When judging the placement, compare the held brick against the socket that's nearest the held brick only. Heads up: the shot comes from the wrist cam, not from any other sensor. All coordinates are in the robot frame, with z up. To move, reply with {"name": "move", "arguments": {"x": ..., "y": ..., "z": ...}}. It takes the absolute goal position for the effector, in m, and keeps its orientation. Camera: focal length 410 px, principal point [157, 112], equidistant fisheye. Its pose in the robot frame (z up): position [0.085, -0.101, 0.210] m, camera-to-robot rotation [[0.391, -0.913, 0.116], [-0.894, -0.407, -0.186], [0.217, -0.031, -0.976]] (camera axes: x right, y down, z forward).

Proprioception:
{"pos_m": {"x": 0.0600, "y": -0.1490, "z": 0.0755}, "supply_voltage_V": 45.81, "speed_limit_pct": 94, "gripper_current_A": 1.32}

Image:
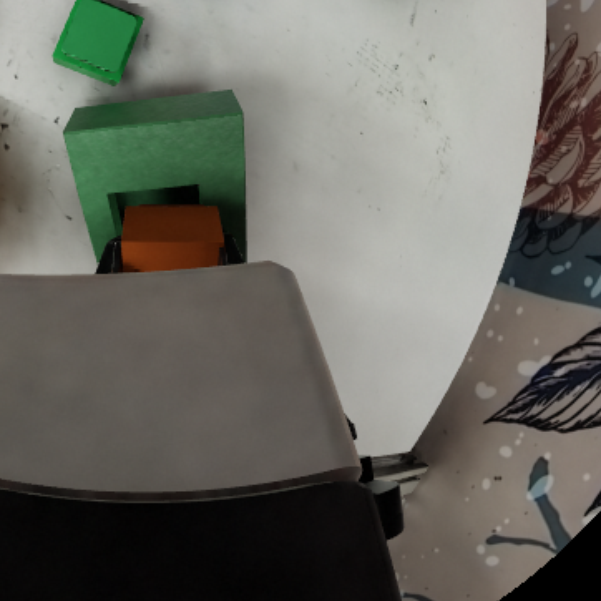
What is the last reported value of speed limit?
94%
